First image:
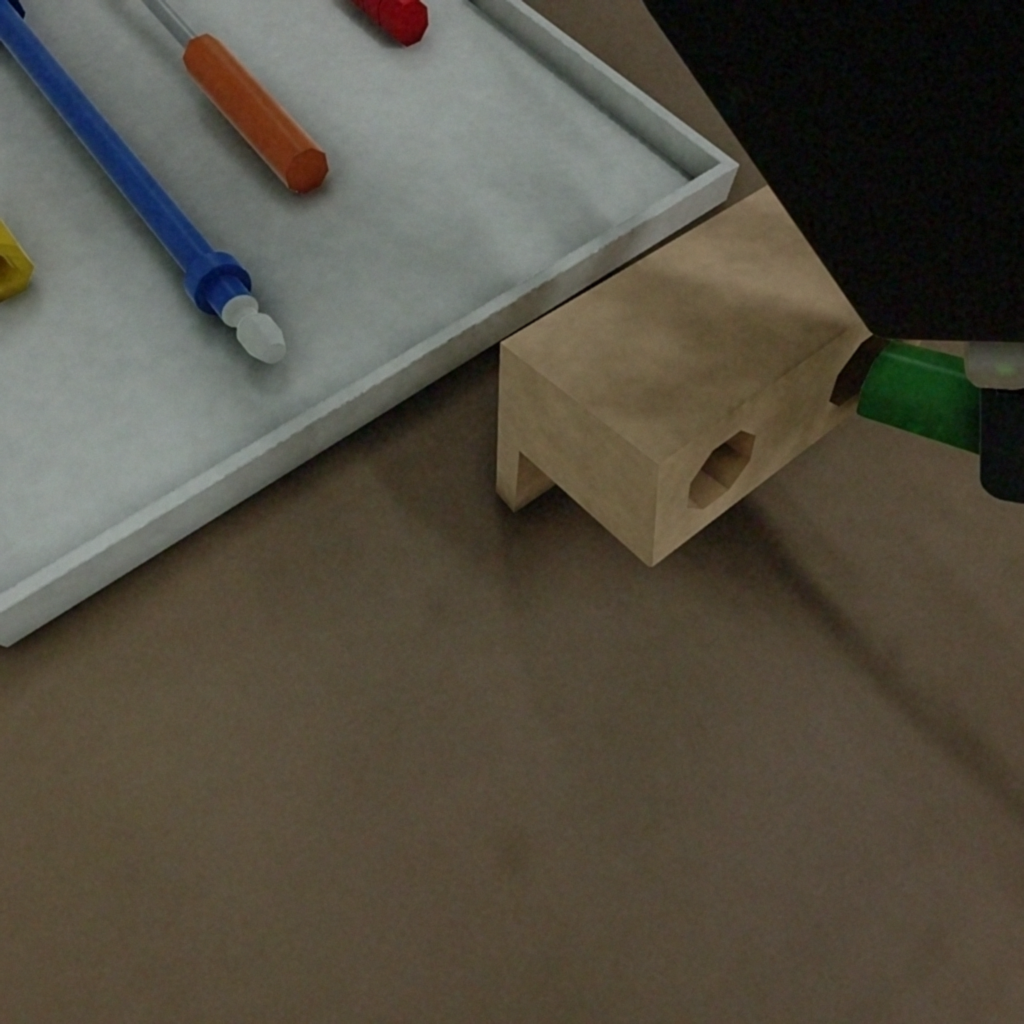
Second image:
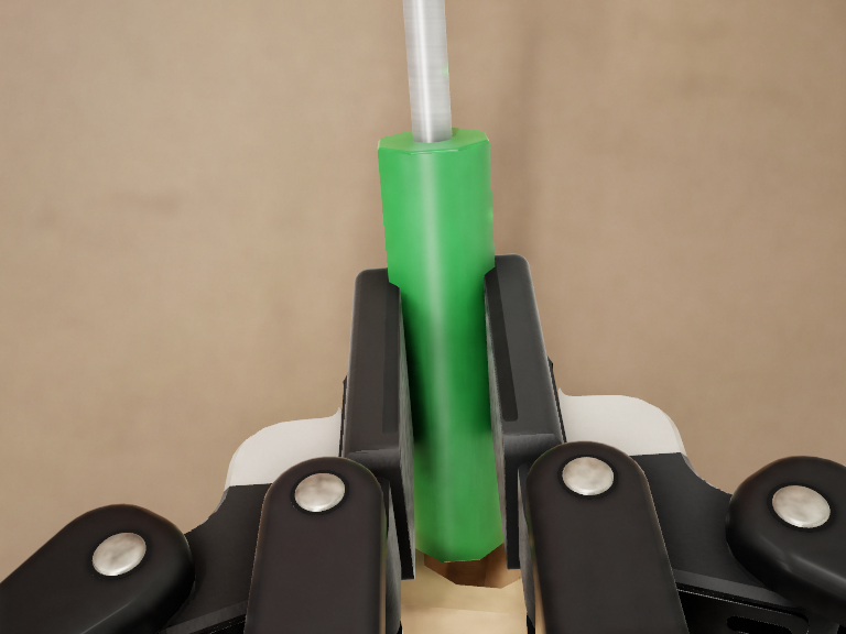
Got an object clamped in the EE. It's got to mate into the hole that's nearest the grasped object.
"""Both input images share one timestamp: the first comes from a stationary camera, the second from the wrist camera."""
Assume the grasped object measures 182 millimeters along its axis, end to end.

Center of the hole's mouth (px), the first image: [861, 367]
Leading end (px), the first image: [875, 379]
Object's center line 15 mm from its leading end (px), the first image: [964, 405]
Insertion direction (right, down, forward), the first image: [-0.60, -0.59, 0.54]
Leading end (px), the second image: [458, 534]
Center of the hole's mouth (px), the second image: [474, 558]
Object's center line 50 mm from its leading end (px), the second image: [437, 214]
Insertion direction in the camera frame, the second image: [-0.11, 0.96, 0.26]
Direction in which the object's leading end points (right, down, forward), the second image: [0.07, 0.92, 0.38]
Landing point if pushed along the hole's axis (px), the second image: [456, 547]
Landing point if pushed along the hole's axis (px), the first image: [865, 373]

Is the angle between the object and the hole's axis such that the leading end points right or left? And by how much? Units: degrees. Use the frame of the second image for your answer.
Right, 9°

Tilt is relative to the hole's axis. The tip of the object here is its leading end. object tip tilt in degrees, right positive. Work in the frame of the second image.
9

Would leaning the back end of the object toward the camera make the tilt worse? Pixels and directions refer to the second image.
Yes

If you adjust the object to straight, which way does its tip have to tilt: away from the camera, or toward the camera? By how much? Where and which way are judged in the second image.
Toward the camera, 8 degrees

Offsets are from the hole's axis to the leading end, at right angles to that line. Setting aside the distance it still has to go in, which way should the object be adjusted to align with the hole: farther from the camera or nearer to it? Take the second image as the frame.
Nearer

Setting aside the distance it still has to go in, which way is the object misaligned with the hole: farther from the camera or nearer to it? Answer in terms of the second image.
Farther

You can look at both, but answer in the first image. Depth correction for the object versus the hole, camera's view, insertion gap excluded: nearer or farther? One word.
nearer

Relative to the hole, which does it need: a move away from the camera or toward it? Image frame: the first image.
toward

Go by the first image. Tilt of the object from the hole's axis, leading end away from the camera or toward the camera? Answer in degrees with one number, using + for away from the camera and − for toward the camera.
-3

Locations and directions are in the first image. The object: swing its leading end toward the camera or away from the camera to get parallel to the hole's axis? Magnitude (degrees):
Away, 3°
